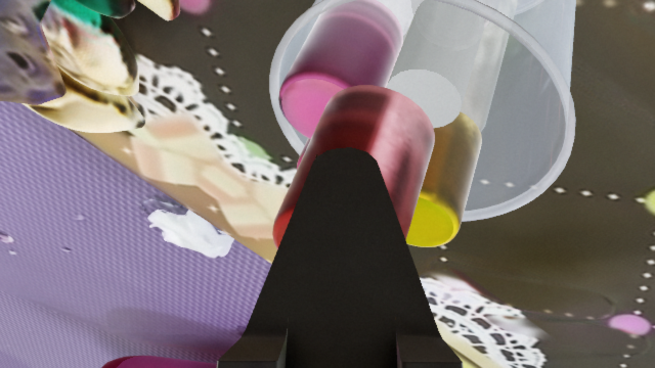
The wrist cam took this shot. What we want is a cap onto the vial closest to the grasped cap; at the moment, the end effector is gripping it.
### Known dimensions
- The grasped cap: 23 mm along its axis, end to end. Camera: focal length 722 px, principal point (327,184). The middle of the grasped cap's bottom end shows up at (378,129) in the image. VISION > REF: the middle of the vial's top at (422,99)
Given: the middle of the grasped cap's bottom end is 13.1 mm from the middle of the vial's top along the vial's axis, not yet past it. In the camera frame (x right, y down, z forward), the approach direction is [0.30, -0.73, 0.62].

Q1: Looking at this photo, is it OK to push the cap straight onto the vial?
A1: Not yet. Move the cap 4.8 mm right and 3.8 mm to the far side. Then slide it straight on.
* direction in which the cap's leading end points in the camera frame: [0.30, -0.73, 0.62]
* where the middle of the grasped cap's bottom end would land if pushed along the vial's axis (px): (400,73)
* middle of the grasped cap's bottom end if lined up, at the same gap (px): (403,156)
